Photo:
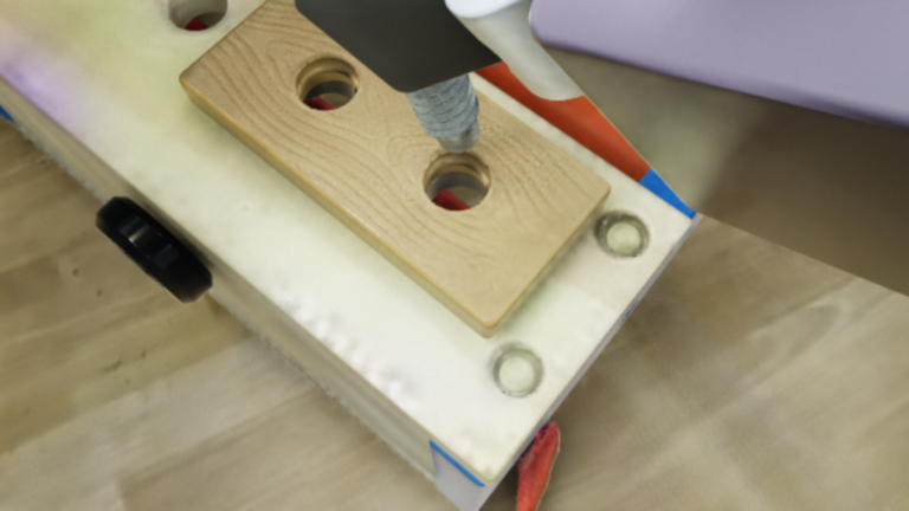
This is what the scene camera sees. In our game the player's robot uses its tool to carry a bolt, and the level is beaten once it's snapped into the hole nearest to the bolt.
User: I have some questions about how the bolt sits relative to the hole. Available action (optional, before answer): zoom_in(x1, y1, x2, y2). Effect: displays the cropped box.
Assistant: zoom_in(380, 60, 550, 230)
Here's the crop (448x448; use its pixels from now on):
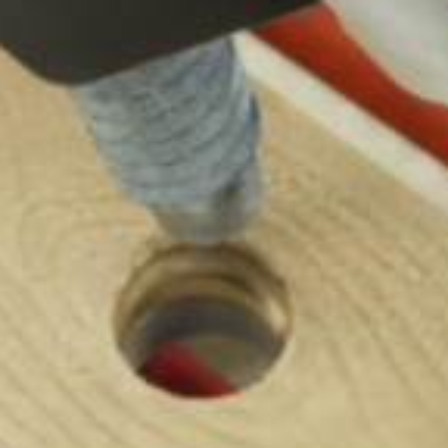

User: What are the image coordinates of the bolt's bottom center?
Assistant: x=210, y=201

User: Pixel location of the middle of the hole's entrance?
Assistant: x=201, y=317

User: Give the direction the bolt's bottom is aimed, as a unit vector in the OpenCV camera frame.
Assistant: [0.25, 0.41, 0.88]

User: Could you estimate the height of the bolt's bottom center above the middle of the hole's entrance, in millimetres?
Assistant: 10

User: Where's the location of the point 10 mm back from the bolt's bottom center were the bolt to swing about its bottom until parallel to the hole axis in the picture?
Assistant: x=211, y=125

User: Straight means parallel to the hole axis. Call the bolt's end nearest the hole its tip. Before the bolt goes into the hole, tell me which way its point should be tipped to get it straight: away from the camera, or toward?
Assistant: Away

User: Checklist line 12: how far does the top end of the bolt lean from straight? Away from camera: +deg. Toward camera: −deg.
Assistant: 3°

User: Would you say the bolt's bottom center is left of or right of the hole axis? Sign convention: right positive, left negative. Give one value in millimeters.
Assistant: 1

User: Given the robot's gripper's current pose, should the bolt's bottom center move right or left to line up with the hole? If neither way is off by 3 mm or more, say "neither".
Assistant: neither

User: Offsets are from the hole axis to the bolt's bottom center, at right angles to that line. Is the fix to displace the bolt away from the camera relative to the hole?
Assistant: No

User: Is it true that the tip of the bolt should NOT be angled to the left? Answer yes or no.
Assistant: no

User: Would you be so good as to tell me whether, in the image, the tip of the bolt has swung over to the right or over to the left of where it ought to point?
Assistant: It has swung 15° over to the right.
